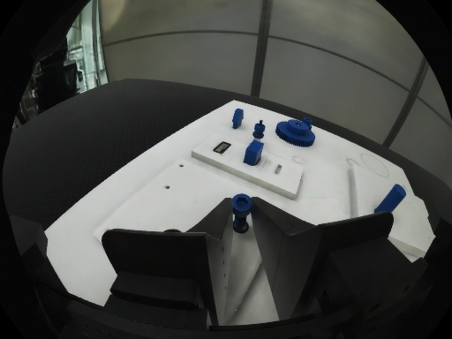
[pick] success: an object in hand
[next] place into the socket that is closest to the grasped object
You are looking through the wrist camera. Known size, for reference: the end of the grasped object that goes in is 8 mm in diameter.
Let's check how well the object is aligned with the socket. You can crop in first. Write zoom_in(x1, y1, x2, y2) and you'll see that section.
zoom_in(200, 150, 300, 250)
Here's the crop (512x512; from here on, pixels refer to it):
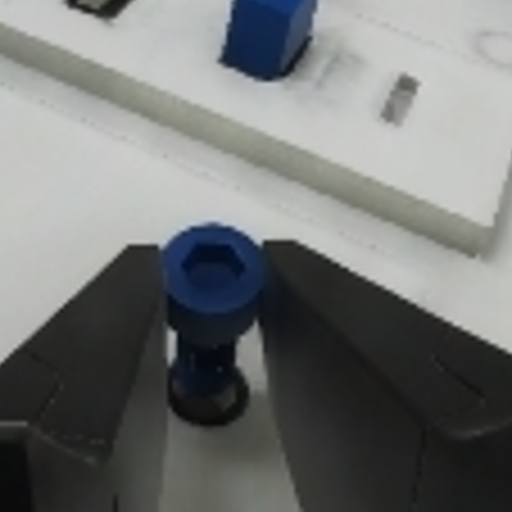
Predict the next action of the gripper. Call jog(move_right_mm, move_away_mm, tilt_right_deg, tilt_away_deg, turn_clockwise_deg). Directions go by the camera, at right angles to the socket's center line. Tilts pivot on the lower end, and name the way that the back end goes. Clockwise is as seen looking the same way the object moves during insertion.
jog(0.7, -1.4, 5, 8, 0)
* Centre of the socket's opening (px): (205, 388)
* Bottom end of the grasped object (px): (204, 373)
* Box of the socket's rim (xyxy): [173, 362, 236, 415]
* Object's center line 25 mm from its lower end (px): (211, 279)
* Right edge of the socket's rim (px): (235, 396)
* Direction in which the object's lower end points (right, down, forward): [0.03, 0.68, 0.73]
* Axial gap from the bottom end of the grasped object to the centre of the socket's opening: 1.4 mm
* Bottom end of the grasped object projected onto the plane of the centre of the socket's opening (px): (202, 378)
